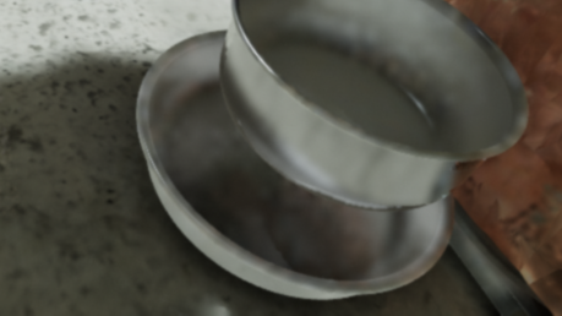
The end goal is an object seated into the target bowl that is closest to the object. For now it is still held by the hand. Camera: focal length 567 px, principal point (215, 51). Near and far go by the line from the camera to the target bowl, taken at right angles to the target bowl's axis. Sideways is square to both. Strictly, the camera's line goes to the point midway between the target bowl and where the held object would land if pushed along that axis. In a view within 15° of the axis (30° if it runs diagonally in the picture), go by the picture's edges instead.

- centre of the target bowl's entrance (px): (300, 132)
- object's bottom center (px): (333, 115)
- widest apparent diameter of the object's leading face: 233 px
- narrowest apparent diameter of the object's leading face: 141 px
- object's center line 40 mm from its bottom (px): (376, 40)
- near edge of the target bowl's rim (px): (233, 241)
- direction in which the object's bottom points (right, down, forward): [-0.27, 0.75, 0.61]
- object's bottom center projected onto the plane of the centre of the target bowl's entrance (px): (324, 129)
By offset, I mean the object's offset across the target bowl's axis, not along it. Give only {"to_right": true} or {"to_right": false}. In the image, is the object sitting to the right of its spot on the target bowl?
{"to_right": true}
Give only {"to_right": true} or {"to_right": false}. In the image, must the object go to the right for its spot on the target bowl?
{"to_right": false}
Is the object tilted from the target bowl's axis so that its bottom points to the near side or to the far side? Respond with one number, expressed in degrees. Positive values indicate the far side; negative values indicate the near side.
1.6
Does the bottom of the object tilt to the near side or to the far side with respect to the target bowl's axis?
far side
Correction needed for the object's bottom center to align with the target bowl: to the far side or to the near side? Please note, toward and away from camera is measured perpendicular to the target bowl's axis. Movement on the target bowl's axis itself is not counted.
near side
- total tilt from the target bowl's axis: 1.7°
